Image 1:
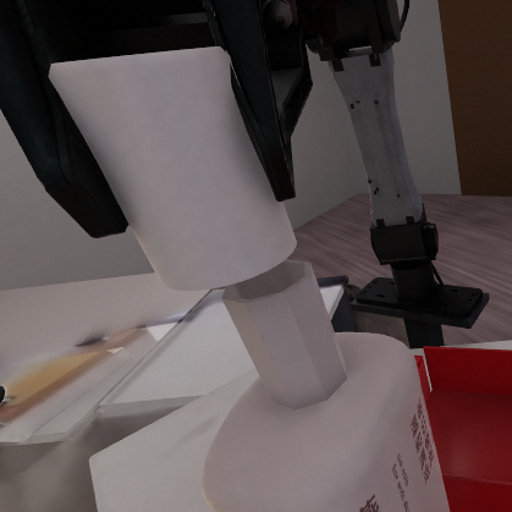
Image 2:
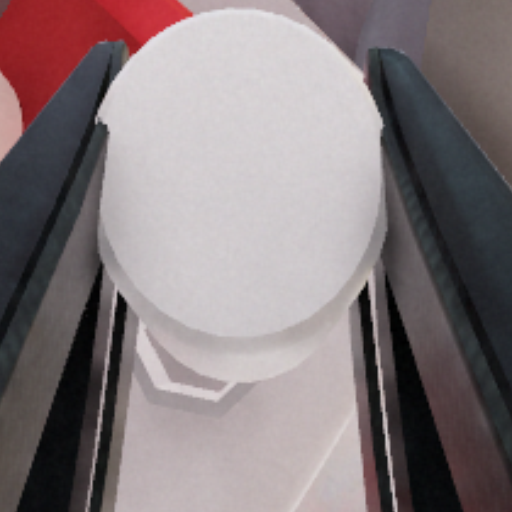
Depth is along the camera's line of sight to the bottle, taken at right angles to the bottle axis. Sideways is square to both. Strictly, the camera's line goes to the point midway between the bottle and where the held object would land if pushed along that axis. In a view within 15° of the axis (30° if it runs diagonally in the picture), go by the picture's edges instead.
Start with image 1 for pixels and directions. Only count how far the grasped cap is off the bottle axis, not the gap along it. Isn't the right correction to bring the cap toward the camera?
No

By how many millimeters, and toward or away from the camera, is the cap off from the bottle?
5.6 mm toward the camera.

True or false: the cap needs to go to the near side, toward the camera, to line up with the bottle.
False

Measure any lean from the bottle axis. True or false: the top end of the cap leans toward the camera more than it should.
True

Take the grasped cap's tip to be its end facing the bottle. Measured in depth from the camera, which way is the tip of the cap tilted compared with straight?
Away from the camera

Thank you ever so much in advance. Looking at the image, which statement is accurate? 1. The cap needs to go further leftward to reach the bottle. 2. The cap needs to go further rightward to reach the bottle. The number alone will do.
2
